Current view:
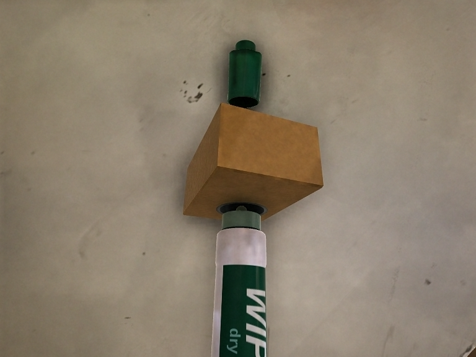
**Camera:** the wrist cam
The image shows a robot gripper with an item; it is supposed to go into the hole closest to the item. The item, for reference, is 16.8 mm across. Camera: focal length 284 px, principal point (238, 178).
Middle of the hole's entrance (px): (241, 210)
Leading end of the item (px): (241, 206)
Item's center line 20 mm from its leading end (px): (240, 263)
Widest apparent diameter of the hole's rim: 45 px
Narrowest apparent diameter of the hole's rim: 13 px
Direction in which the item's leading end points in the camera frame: [0.02, -0.91, 0.42]
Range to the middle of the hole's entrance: 11.1 cm
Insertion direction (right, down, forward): [0.02, -0.92, 0.40]
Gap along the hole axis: 1.3 mm
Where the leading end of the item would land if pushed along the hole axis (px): (241, 202)
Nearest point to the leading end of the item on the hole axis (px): (241, 213)
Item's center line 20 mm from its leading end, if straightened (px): (240, 264)
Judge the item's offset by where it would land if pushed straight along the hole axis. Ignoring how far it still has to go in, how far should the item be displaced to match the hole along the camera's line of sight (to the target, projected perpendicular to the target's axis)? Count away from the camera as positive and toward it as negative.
+9.3 mm
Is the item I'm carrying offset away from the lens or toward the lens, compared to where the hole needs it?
It's offset toward the lens.
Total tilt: 1 deg
